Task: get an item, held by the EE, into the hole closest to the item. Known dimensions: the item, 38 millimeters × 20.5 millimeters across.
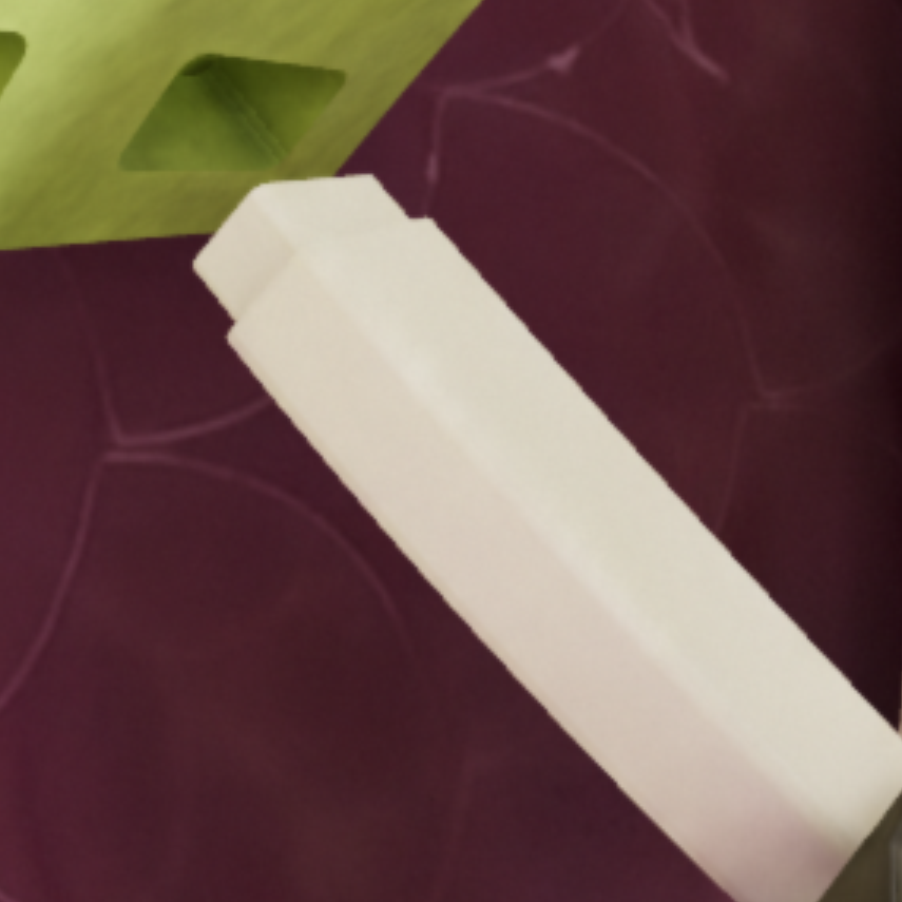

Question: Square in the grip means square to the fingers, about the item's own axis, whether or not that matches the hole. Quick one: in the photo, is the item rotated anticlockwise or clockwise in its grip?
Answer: It's rotated clockwise in its grip.
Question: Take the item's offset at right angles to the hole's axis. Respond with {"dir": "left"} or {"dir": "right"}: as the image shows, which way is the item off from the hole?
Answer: {"dir": "left"}
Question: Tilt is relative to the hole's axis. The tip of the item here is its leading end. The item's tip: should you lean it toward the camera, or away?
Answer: away
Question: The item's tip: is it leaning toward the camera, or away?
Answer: toward
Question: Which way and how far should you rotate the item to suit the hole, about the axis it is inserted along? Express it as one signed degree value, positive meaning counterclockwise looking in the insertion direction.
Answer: +2°
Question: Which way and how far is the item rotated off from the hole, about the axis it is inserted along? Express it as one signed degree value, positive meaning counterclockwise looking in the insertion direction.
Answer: -2°
